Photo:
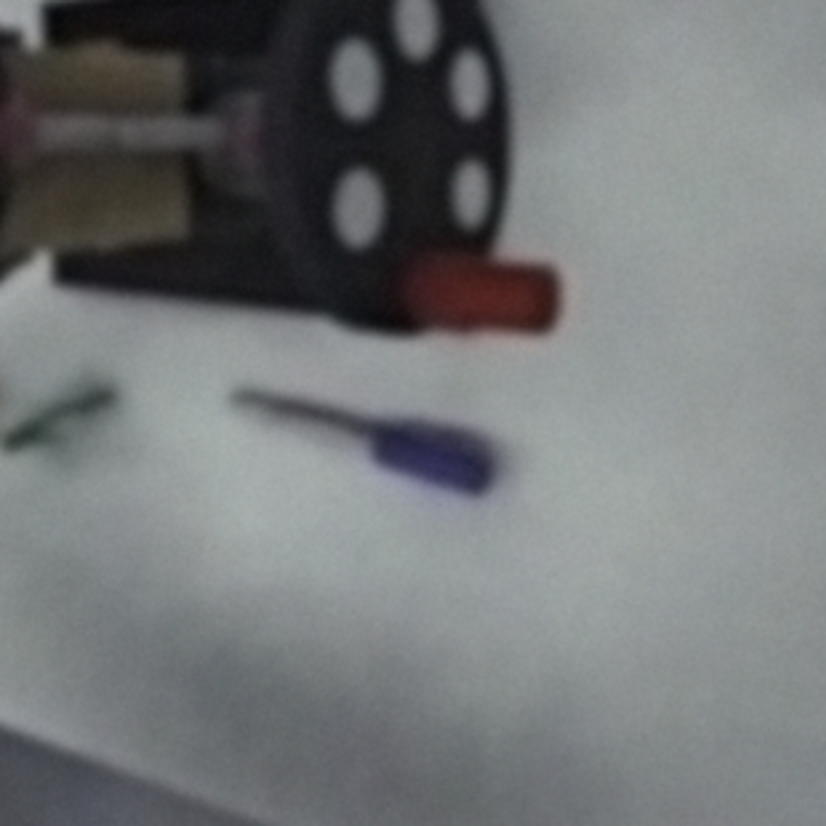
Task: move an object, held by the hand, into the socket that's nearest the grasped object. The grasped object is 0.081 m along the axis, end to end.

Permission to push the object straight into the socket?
No. Shift the object 3.0 mm toward the bottom of the picture and 2.0 mm nearer to the camera. Then push it straight in.
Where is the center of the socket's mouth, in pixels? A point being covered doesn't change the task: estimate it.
(259, 144)
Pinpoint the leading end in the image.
(225, 132)
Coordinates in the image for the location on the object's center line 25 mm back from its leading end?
(142, 132)
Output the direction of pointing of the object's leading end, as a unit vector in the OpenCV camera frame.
[0.62, -0.07, 0.78]
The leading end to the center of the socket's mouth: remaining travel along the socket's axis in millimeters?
9.4 mm
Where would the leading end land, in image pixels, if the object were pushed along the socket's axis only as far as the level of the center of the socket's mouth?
(253, 132)
